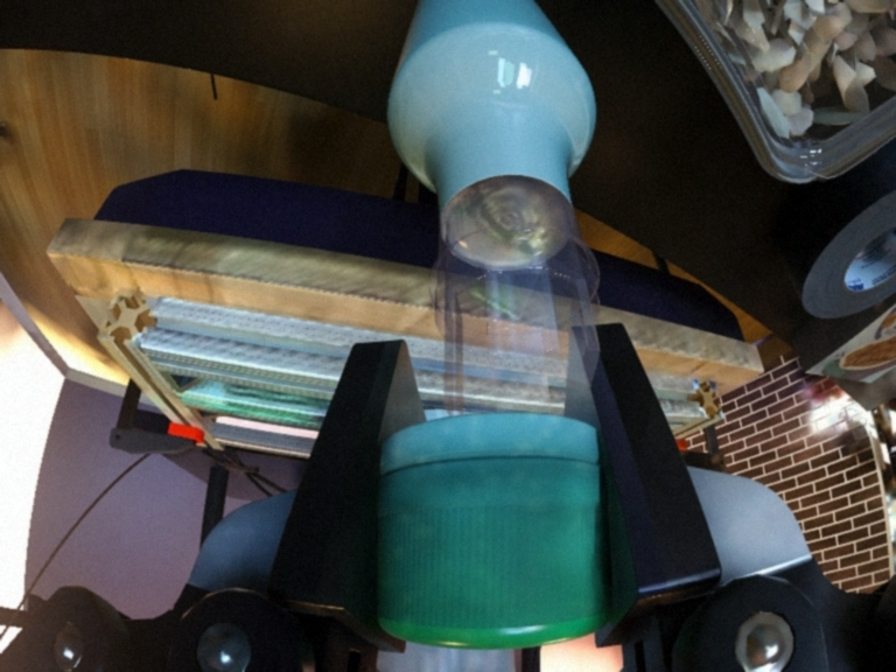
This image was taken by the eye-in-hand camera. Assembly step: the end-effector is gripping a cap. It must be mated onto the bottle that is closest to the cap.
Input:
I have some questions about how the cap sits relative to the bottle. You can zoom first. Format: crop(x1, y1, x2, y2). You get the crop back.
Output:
crop(310, 262, 720, 672)
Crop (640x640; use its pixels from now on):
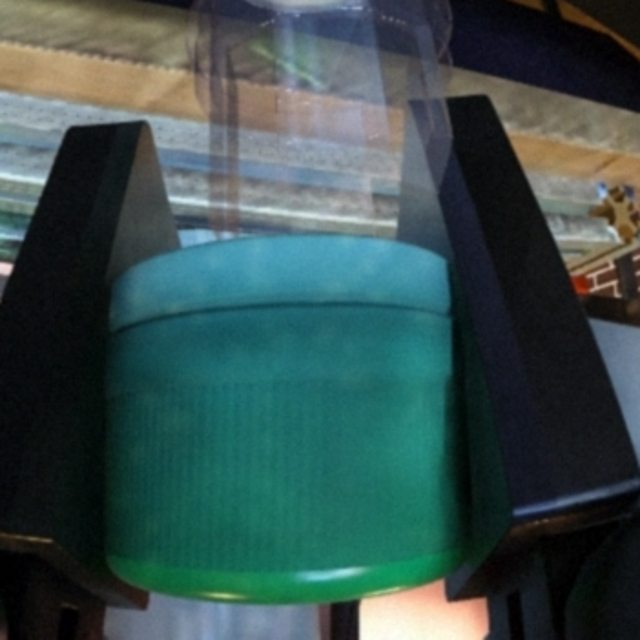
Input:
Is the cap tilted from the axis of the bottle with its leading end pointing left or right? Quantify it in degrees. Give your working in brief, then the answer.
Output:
Leading end at [284, 297]
20 mm back along its center line: [289, 570]
If it were straight, that would be at [288, 568]
The difference has a component of 1.8 px right
At about 14.84 px/mm, that's 1.8 / 14.84 = 0.1 mm
Its rear end leans asin(0.1 / 20) = 0° that way
=> 0°
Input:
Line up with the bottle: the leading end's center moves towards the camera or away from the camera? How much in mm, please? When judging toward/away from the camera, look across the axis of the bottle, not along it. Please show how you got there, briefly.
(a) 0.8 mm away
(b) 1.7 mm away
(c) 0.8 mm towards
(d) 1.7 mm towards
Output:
Leading end at [284, 297], bottle at [336, 232]
Gap along the axis ≈ 5.5 mm
Pushed straight on, it lands at [282, 228]
Its miss has a component of 7.5 px towards the camera
Scale that way ≈ 4.31 px/mm
Offset = 7.5 / 4.31 = 1.7 mm
=> b
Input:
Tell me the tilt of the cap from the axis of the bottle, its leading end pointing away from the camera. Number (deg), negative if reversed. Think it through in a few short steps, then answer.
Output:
Leading end at [284, 297]
20 mm back along its center line: [289, 570]
If it were straight, that would be at [288, 568]
The difference has a component of 2.7 px towards the camera
At about 2.53 px/mm, that's 2.7 / 2.53 = 1.1 mm
Its rear end leans asin(1.1 / 20) = 3° that way, so its leading end points away from the camera
=> +3
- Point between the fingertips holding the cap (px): [283, 181]
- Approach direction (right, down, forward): [0.01, -0.86, 0.51]
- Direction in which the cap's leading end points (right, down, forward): [0.01, -0.83, 0.55]
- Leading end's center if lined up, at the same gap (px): [341, 300]
